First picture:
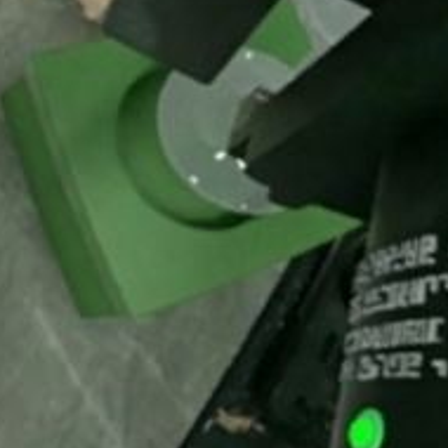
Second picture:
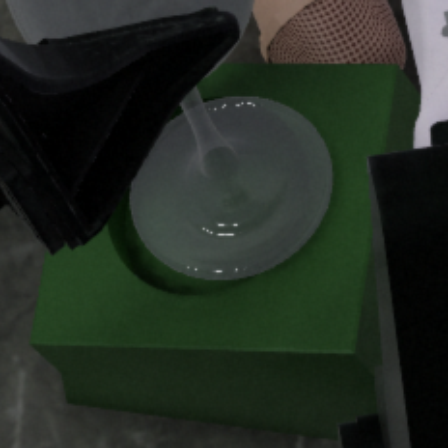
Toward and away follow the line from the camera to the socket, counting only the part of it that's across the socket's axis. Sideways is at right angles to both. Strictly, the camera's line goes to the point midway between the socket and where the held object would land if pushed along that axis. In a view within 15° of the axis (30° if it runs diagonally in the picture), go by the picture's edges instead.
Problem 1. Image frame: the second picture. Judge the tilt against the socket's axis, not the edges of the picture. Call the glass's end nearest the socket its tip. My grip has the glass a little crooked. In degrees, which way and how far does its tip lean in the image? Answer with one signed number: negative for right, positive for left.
8.5°

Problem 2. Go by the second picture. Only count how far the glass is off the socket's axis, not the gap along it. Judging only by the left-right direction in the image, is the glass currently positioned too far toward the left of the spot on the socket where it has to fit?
No

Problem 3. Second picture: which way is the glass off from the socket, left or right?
right

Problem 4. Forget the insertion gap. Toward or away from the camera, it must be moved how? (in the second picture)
Away from the camera

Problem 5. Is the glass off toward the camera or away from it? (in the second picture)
toward
